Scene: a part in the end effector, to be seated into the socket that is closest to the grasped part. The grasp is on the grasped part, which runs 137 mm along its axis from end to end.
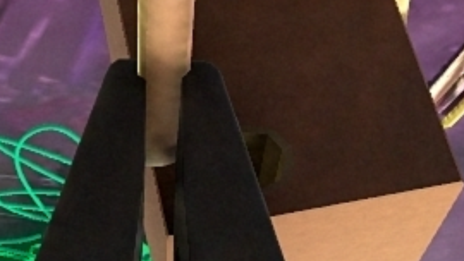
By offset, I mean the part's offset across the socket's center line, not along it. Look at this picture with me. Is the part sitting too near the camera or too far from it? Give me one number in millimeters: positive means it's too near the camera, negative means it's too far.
+1.6 mm

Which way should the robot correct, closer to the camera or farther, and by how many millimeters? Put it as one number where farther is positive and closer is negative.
+1.6 mm

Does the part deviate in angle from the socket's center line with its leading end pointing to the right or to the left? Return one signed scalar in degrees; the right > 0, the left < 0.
-1
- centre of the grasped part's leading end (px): (161, 154)
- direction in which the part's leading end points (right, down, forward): [-0.05, 0.50, 0.87]
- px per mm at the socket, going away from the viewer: 8.2
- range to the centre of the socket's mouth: 11.2 cm
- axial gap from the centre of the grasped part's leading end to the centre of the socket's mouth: 3.7 mm
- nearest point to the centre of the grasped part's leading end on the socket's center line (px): (243, 147)
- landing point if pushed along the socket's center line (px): (161, 169)
